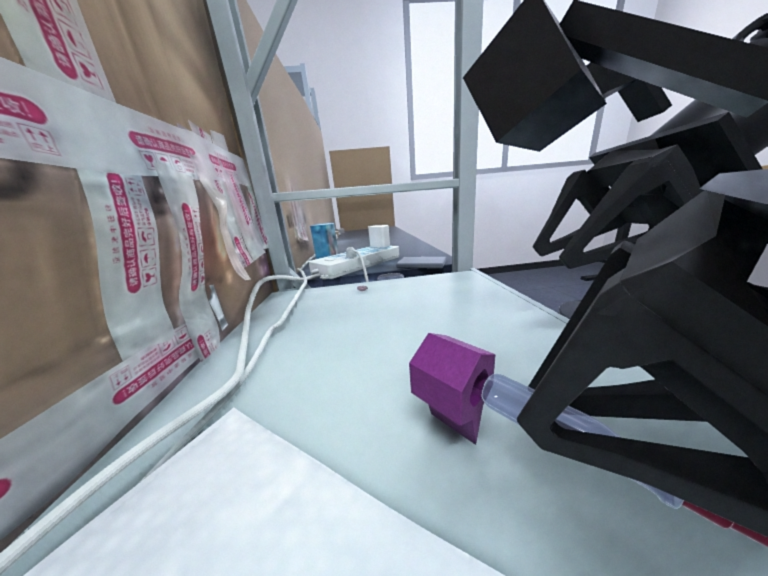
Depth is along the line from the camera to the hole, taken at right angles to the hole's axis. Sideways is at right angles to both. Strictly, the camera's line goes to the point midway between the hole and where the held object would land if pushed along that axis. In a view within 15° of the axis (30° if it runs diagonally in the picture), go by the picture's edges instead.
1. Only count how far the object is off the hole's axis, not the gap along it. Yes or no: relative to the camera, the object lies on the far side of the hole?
Yes
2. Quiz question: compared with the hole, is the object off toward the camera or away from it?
Away from it
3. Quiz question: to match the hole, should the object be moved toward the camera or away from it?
Toward it
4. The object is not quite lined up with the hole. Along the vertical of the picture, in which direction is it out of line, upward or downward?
Upward
